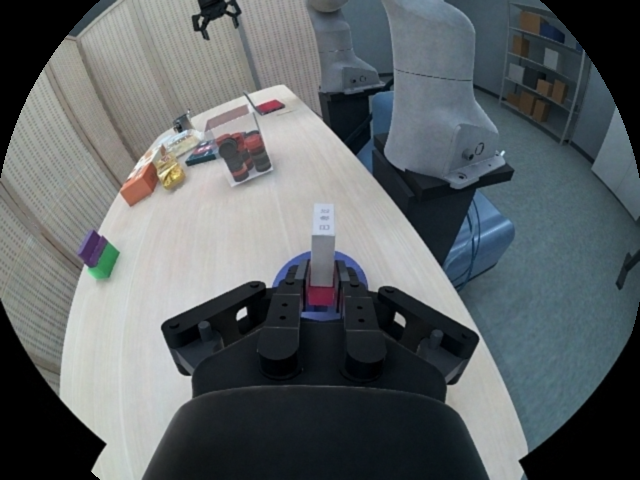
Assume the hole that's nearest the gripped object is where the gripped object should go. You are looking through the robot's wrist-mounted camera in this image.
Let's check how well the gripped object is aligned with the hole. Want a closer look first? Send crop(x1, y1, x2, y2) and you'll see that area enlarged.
crop(210, 160, 380, 330)
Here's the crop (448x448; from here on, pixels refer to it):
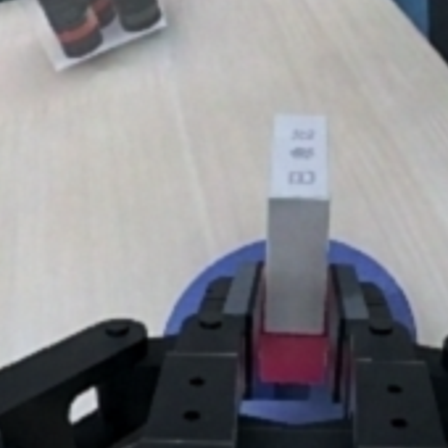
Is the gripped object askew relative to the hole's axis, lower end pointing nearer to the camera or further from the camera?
Nearer
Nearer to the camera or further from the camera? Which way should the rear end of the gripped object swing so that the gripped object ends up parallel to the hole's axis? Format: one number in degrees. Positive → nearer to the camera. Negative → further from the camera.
8
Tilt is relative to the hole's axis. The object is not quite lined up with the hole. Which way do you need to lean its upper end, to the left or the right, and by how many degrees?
To the left, 13°
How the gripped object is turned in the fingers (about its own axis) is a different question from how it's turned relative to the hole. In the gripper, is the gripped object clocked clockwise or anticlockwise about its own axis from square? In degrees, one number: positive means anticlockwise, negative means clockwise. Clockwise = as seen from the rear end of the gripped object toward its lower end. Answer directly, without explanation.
0
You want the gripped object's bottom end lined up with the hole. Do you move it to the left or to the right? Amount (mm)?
Left, 4 mm
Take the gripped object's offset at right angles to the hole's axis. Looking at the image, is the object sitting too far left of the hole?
No
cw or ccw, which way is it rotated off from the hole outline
ccw
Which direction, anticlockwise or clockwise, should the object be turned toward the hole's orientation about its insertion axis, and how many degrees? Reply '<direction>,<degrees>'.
clockwise,4
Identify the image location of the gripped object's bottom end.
(293, 330)
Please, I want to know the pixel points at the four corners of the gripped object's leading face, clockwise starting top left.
(267, 282), (322, 284), (323, 384), (260, 382)
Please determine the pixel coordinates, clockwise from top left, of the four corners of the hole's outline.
(261, 288), (316, 287), (309, 401), (248, 399)
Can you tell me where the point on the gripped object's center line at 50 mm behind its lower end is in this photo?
(298, 202)
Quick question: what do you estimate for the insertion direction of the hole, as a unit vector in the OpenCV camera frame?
[0.16, 0.61, 0.77]
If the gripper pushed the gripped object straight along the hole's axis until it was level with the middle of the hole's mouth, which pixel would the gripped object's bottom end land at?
(297, 340)
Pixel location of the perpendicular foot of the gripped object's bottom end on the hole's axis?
(279, 331)
